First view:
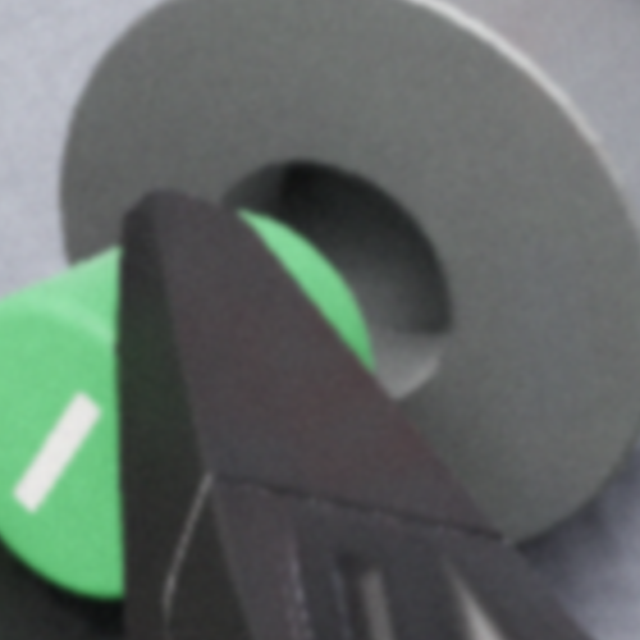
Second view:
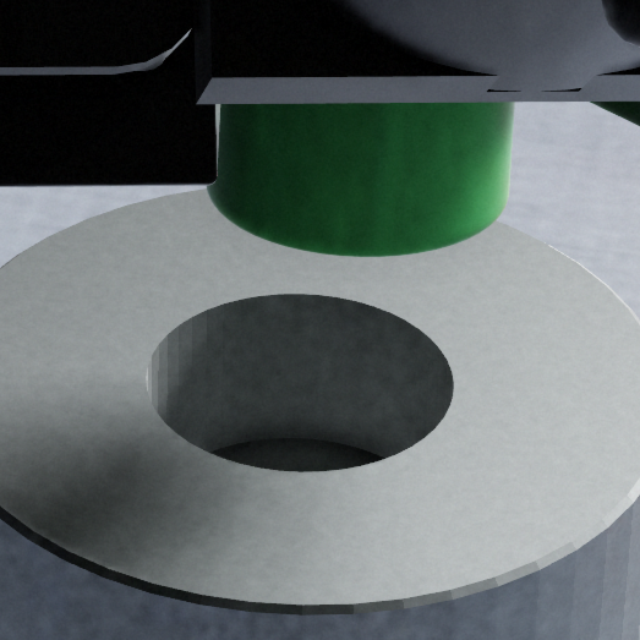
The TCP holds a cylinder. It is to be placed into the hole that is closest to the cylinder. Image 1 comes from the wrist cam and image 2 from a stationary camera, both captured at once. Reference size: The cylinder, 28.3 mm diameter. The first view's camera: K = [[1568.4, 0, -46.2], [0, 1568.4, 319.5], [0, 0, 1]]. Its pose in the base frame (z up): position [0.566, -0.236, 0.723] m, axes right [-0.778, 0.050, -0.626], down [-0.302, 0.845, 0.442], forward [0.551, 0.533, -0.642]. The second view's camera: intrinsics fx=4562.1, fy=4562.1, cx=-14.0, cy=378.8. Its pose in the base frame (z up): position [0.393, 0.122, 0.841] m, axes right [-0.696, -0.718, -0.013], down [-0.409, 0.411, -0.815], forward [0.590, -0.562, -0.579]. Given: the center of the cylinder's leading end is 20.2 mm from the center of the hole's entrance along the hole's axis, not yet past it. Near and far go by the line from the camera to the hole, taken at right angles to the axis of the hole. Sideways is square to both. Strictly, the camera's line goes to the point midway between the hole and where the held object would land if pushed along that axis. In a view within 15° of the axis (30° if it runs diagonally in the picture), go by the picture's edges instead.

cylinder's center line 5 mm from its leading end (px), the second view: (358, 149)
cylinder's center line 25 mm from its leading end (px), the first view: (87, 436)
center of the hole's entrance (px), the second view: (299, 380)
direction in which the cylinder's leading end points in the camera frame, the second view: [-0.01, 0.89, 0.45]
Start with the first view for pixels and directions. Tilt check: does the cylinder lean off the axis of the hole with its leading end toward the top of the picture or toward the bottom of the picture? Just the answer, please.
down
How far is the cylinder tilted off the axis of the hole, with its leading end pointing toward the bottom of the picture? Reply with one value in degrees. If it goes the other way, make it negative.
8
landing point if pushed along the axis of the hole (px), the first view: (347, 260)
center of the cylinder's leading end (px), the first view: (251, 346)
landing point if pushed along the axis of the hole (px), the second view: (349, 373)
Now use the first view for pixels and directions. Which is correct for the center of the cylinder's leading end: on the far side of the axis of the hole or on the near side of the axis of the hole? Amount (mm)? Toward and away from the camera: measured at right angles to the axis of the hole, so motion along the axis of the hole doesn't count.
near side, 4.9 mm
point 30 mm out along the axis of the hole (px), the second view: (308, 115)
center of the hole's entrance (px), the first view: (321, 286)
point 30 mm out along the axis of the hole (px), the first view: (174, 419)
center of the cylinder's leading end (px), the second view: (356, 198)
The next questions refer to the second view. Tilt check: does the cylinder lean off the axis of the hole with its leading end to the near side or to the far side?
near side
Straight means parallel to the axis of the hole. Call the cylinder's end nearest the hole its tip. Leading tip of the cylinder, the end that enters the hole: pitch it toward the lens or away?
Away
